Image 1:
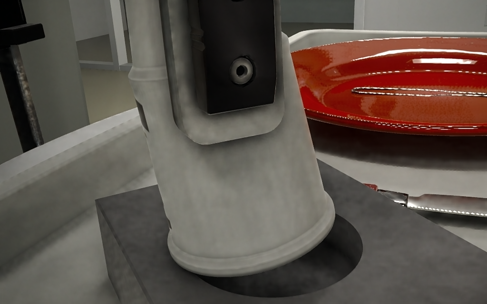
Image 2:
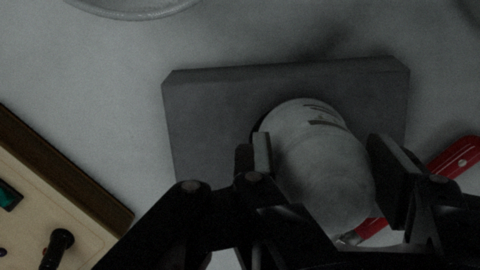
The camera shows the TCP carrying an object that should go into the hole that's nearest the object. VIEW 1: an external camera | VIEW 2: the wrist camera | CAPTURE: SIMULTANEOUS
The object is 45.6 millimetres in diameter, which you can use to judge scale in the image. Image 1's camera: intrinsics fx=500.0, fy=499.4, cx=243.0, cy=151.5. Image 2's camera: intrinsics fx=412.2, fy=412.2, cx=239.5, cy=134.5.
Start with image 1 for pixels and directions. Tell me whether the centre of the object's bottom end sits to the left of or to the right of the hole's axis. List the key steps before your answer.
Leading end at (251, 226), hole at (272, 241)
Gap along the axis ≈ 4.4 mm
Pushed straight in, it lands at (252, 240)
Its miss has a component of 20.0 px left
Scale that way ≈ 3.65 px/mm
Offset = 20.0 / 3.65 = 5.5 mm
Answer: left

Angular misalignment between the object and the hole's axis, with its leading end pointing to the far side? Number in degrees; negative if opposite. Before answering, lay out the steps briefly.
If it were straight, the object would be seen about 60° from end-on
It's seen about 61° from end-on
Its tail end leans 61 - 60 = 1° to the far side, so its leading end points to the near side
Answer: -1

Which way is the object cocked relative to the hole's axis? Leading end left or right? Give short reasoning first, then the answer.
Leading end at (251, 226)
20 mm back along its center line: (234, 159)
If it were straight, that would be at (247, 158)
The difference has a component of 13.6 px left
At about 3.88 px/mm, that's 13.6 / 3.88 = 3.5 mm
Its tail end leans asin(3.5 / 20) = 10° that way, so its leading end points right
Answer: right

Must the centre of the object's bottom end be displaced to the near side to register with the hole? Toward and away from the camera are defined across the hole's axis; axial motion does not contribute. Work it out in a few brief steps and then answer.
Image 1: leading end at (251, 226), hole at (272, 241)
Image 2: leading end at (302, 143), hole at (295, 147)
Let g be the gap along the axis, d the offset away from image 1's camera, and s the offset to the right in image 1
s ≈ -5.5 mm
In image 1 it looks 4.1 mm out along the axis: 0.85 g + 0.53 d + 0.01 s = 4.1
In image 2 it looks 3.7 mm across the axis (right is positive): 0.84 d - 0.55 s = 3.7
Solving: g = 4.4 mm, d = 0.8 mm
Answer: yes
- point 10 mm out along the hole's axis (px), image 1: (271, 208)
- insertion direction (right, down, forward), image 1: [0.05, 0.93, 0.37]
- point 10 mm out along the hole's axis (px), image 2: (296, 156)
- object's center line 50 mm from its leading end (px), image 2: (323, 178)
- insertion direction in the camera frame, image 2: [0.06, -0.40, 0.91]
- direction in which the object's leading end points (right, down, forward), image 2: [-0.01, -0.25, 0.97]
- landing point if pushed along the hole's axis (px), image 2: (301, 139)

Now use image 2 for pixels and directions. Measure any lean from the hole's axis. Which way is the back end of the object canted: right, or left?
It's canted right.

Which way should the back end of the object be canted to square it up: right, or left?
It should be canted left.
